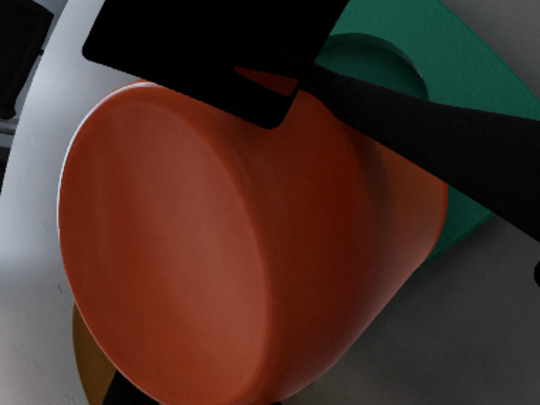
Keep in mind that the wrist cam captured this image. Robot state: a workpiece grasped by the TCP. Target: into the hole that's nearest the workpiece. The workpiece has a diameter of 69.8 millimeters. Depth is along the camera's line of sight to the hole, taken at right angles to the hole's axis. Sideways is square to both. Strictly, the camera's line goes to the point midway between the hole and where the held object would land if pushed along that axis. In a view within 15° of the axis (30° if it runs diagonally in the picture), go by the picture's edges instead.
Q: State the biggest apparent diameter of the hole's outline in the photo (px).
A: 182 px

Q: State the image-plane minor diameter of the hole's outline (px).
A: 164 px

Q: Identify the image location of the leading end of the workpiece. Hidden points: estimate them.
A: (344, 194)

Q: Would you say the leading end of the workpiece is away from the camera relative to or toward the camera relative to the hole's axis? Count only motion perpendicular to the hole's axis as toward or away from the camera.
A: Toward

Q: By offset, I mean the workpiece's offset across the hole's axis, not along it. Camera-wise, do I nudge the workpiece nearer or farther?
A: farther

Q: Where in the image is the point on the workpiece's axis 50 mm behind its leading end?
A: (267, 220)

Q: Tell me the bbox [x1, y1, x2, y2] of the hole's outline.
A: [259, 32, 429, 209]

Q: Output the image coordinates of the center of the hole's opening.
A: (336, 116)

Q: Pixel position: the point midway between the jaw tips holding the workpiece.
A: (219, 202)

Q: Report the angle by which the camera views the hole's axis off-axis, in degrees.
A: 26.9°

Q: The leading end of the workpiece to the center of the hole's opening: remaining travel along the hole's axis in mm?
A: 8.0 mm

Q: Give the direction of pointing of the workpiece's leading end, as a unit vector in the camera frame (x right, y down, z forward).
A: [0.33, -0.10, 0.94]

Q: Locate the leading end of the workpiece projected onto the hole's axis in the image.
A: (328, 110)

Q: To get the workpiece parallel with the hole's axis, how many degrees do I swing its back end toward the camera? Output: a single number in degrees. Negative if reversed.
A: -5.3

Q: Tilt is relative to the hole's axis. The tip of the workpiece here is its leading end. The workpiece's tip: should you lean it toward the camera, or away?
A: toward

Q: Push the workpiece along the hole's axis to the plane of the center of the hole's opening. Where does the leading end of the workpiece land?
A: (352, 196)

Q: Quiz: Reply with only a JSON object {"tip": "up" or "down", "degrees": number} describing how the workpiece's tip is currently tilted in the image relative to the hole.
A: {"tip": "up", "degrees": 7.9}

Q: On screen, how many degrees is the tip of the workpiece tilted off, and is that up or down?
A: 7.9°, up
